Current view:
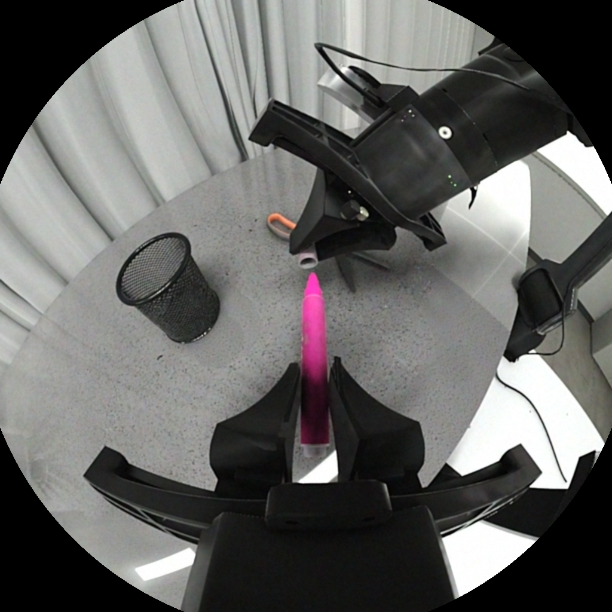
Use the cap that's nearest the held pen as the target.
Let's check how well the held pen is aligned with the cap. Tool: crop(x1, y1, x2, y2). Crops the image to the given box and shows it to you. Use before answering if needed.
crop(250, 230, 350, 330)
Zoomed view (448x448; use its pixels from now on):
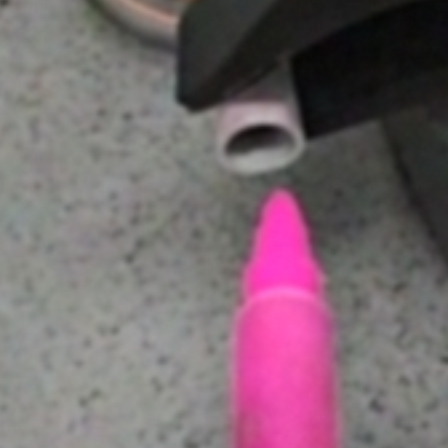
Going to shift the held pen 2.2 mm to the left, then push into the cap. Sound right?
No. Tilt the held pen's back end 6° to the right and 6° further from the camera, pivoting on its leading end. Then make that move, and push it straight in.
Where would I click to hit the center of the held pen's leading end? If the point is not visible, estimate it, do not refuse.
x=281, y=194
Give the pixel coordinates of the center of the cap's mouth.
x=260, y=147
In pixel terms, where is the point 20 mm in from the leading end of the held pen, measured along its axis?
x=283, y=290
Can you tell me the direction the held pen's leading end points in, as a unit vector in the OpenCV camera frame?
[0.00, -0.83, 0.56]
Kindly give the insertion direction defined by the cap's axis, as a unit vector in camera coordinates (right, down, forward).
[-0.12, -0.87, 0.47]
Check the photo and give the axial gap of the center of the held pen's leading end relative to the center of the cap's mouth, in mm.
10.4
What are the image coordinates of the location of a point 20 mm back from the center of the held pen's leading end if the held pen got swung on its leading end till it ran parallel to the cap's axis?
x=298, y=296
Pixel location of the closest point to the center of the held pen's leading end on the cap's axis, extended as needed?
x=267, y=195
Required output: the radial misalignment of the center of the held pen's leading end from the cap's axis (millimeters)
2.2
